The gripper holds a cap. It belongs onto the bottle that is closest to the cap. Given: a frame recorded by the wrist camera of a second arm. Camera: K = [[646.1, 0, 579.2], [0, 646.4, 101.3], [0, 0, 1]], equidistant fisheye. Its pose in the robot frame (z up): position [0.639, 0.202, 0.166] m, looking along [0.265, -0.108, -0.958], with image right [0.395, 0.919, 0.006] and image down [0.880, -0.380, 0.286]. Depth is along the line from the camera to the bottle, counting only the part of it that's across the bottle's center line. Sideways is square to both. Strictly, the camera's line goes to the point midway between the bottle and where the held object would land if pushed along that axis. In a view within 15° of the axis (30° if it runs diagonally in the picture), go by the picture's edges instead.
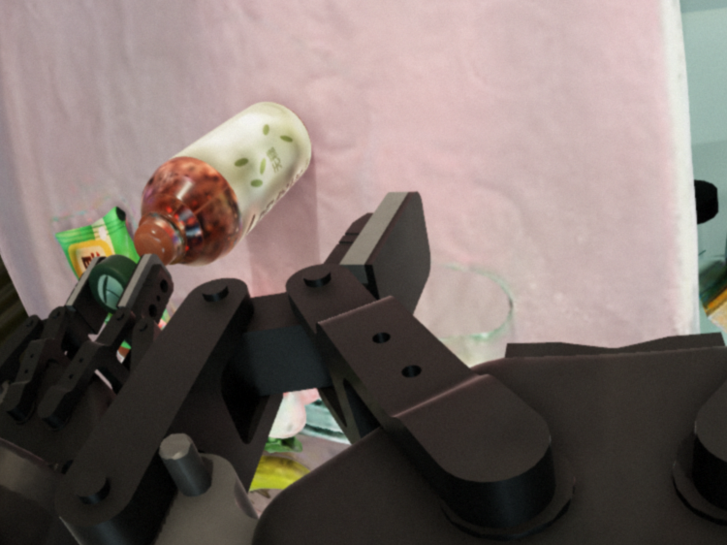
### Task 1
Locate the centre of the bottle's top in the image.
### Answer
x=147, y=250
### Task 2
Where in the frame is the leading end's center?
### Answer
x=127, y=279
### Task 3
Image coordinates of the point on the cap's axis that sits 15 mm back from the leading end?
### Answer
x=111, y=292
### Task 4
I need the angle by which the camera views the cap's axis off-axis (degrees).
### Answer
47 degrees
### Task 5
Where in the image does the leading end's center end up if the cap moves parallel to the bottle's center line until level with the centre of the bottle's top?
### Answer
x=151, y=257
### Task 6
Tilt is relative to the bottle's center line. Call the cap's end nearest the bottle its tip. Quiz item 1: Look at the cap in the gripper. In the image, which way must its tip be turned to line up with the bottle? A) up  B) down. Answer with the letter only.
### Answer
A
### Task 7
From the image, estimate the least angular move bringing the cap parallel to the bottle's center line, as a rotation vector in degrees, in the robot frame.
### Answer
[3, 4, 0]
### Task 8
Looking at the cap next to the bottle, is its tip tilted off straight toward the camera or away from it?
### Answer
Its tip is tilted off away from the camera.
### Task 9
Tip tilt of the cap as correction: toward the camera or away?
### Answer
As correction, the tip should be tilted 4° toward the camera.
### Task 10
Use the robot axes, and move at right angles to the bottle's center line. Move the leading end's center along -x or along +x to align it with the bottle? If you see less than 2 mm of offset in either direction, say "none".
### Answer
-x
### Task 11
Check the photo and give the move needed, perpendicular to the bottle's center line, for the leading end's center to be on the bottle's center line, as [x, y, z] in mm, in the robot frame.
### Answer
[-4.1, 0.6, 0.0]
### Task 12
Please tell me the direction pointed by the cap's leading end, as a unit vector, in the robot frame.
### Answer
[0.06, -0.05, -1.00]
